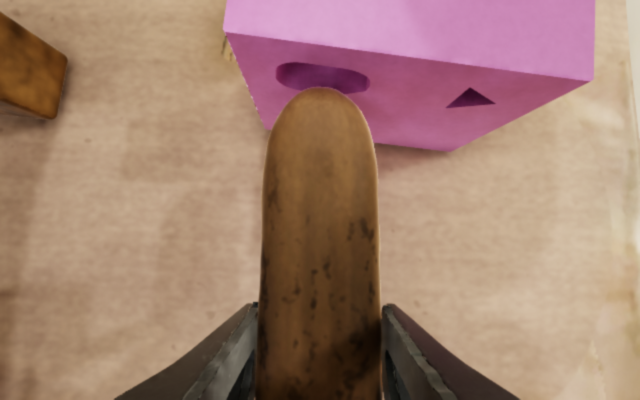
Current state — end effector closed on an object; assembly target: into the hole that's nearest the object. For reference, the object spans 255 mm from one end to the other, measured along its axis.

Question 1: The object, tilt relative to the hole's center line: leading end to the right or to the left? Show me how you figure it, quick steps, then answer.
Leading end at (321,89)
50 mm back along its center line: (319,235)
If it were straight, that would be at (305,234)
The difference has a component of 14.7 px to the right
At about 3.06 px/mm, that's 14.7 / 3.06 = 4.8 mm
Its rear end leans asin(4.8 / 50) = 6° that way, so its leading end points to the left
Final answer: Left

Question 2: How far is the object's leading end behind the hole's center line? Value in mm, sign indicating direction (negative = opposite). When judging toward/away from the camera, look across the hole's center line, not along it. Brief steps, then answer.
Leading end at (321,89), hole at (322,81)
Gap along the axis ≈ 3.0 mm
Pushed straight in, it lands at (322,81)
Its miss has a component of 0.1 px away from the viewer
Scale that way ≈ 1.46 px/mm
Offset = 0.1 / 1.46 = 0.1 mm
Final answer: +0.1

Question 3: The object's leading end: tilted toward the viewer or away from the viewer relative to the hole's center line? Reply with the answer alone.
Away

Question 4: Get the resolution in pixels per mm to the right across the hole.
2.9

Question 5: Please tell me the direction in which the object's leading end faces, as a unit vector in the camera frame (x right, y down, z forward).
[0.01, -0.99, 0.12]

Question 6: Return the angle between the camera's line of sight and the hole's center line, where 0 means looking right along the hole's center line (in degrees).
62°

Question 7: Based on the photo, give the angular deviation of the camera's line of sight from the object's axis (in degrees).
62°
